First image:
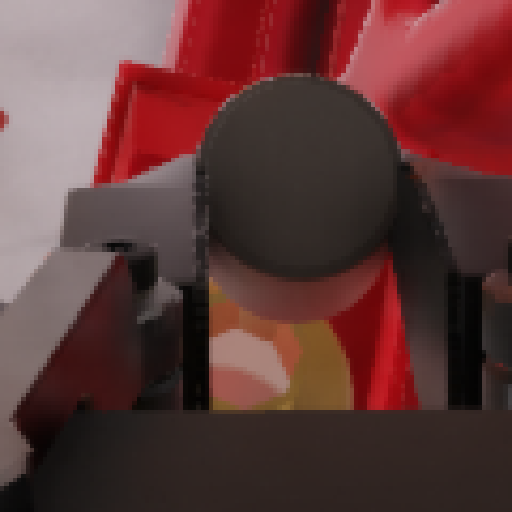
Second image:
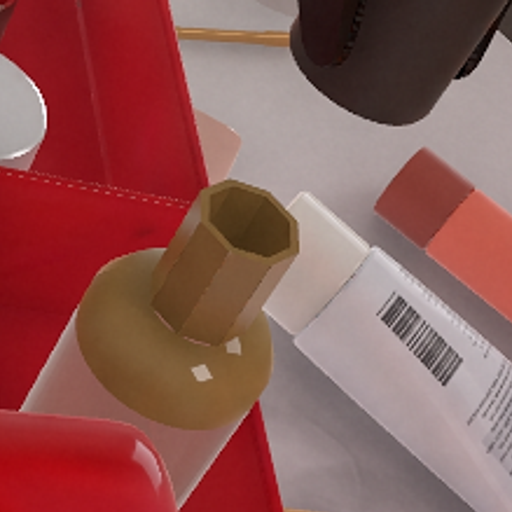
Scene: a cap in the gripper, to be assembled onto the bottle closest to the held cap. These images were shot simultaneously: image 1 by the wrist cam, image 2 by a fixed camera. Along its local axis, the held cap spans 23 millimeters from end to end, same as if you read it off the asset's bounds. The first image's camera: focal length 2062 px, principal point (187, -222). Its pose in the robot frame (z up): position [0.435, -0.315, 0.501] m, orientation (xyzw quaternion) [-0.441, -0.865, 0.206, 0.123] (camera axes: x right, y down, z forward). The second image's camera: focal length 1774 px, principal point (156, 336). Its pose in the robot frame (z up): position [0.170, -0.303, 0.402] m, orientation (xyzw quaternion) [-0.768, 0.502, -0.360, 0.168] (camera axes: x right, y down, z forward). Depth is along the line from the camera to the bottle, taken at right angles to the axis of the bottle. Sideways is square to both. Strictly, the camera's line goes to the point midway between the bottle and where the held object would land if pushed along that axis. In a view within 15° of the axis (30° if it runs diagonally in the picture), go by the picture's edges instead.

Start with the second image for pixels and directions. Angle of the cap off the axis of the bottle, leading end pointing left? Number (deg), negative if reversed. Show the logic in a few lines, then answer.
Leading end at (358, 72)
10 mm back along its center line: (395, 15)
If it were straight, that would be at (393, 17)
The difference has a component of 0.7 px right
At about 7.64 px/mm, that's 0.7 / 7.64 = 0.1 mm
Its tail end leans asin(0.1 / 10) = 1° that way, so its leading end points left
So: 1
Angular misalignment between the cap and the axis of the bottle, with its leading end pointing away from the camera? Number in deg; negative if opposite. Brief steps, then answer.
If it were straight, the cap would be seen about 57° from end-on
It's seen about 60° from end-on
Its tail end leans 60 - 57 = 3° away from the camera, so its leading end points toward the camera
So: -3
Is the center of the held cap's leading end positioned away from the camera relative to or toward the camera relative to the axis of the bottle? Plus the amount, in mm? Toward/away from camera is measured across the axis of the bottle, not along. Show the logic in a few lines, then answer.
The second image: leading end at (358, 72), bottle at (250, 220)
The first image: leading end at (292, 227), bottle at (243, 351)
Let g be the gap along the axis, d the offset away from the second image's camera, and s the offset to the right in the second image
s ≈ 1.6 mm
In the second image it looks 24.6 mm out along the axis: 0.78 g + 0.62 d = 24.6
In the first image it looks 14.5 mm out along the axis: 0.22 g - 0.85 d + 0.48 s = 14.5
Solving: g = 36.8 mm, d = -6.6 mm
So: 6.6 mm toward
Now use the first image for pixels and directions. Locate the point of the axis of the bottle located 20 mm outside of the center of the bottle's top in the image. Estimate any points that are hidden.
(252, 314)
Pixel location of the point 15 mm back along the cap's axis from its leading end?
(297, 193)
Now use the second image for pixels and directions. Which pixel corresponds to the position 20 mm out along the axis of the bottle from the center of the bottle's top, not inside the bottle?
(308, 128)
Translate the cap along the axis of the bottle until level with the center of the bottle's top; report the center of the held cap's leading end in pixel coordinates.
(244, 250)
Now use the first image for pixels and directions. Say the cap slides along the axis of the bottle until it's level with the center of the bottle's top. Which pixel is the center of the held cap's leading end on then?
(270, 304)
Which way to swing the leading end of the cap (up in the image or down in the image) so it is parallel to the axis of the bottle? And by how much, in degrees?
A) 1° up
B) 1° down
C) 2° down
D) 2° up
C
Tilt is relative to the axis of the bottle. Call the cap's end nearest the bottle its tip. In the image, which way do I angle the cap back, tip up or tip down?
Tip down
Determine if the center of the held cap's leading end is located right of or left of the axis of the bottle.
right
